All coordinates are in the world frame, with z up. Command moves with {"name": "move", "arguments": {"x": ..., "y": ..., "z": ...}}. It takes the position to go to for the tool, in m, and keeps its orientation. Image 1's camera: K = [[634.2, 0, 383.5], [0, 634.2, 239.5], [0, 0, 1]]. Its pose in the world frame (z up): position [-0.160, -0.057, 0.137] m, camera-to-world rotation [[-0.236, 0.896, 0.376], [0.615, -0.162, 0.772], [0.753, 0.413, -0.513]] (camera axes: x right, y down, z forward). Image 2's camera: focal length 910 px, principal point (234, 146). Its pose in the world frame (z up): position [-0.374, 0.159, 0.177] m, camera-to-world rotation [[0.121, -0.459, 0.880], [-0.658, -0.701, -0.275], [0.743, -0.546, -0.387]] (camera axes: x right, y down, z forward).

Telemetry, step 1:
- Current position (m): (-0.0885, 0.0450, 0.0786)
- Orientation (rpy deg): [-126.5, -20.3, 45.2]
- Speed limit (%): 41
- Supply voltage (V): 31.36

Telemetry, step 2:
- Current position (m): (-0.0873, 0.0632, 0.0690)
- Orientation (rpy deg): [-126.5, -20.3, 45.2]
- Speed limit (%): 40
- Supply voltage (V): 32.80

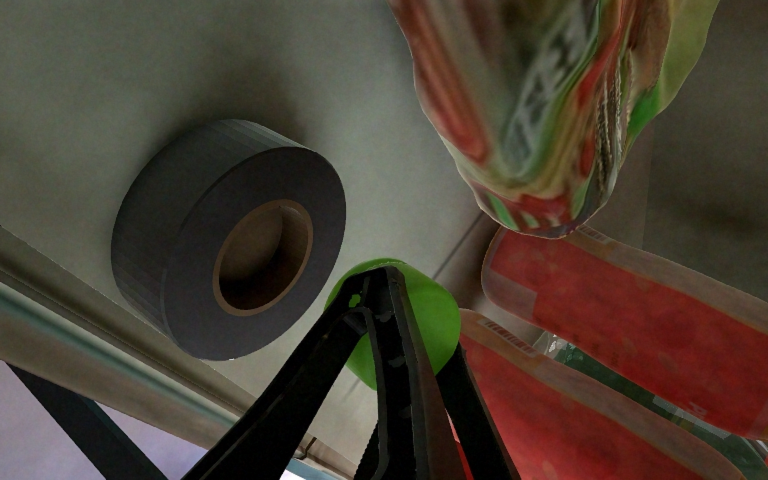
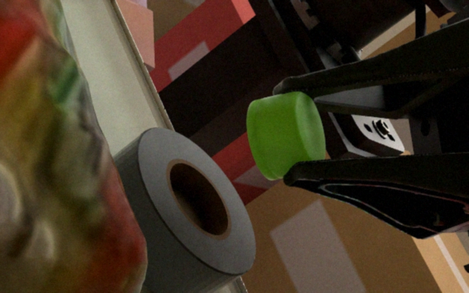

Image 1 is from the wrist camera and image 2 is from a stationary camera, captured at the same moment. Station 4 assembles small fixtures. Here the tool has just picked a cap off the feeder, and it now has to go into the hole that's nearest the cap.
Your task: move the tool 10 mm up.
{"name": "move", "arguments": {"x": -0.0873, "y": 0.0632, "z": 0.0790}}
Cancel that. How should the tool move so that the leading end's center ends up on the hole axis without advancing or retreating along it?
{"name": "move", "arguments": {"x": -0.0857, "y": 0.0588, "z": 0.0690}}
